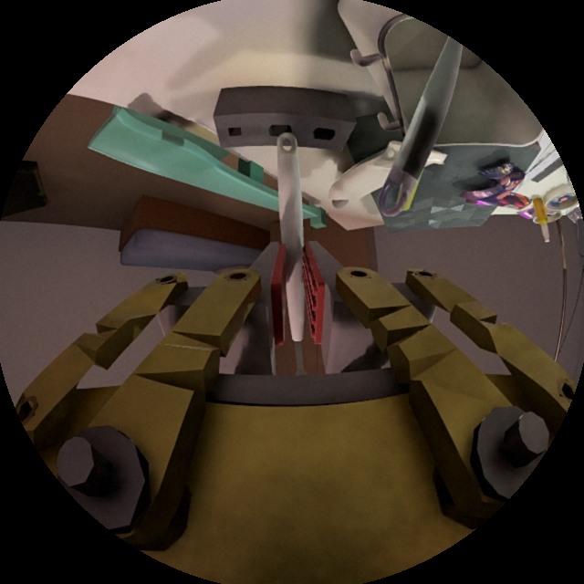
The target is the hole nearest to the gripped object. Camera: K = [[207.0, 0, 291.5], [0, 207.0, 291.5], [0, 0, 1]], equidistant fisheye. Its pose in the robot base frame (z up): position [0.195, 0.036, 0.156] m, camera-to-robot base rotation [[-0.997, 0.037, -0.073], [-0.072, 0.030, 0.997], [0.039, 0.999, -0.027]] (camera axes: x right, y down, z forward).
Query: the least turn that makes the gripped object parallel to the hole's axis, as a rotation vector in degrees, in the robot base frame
[1, 1, 0]
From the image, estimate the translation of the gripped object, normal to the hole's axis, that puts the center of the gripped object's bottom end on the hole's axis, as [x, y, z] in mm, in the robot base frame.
[4.3, 0.6, 0.0]
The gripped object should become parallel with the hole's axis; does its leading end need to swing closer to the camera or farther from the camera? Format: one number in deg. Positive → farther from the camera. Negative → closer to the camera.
1
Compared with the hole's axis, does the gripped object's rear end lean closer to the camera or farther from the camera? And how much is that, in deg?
Farther, 1°
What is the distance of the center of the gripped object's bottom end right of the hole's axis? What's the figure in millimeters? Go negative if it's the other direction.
4.3
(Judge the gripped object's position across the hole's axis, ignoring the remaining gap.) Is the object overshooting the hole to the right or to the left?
right
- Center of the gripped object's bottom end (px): (286, 134)
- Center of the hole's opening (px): (280, 130)
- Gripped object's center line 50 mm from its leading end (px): (289, 191)
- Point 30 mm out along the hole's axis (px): (280, 161)
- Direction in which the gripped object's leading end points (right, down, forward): [-0.05, -1.00, 0.02]
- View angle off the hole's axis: 44°
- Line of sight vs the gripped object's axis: 45°
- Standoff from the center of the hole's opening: 4.3 mm
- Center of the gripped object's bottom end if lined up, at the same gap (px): (280, 134)
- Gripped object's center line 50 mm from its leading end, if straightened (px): (288, 191)
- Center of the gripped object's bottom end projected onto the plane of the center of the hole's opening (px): (286, 130)
